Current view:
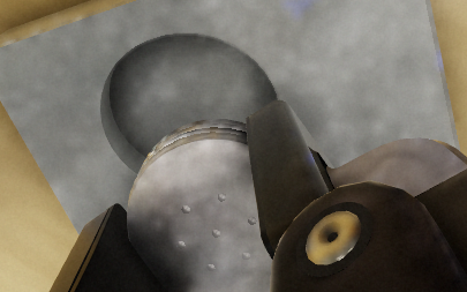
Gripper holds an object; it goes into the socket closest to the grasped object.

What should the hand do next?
Tilt the object's rear end 13° away from the camera, pivoting on its leading end. Move the object 7.8 mm left and 8.6 mm toward the camera. Then guide it straight in.
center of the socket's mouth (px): [189, 118]
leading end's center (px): [218, 200]
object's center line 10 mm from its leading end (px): [216, 230]
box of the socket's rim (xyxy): [100, 33, 279, 191]
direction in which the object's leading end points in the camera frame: [0.06, -0.15, 0.99]
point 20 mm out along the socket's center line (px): [174, 183]
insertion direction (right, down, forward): [0.07, -0.37, 0.93]
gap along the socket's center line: 12.2 mm
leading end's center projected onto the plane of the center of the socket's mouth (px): [221, 159]
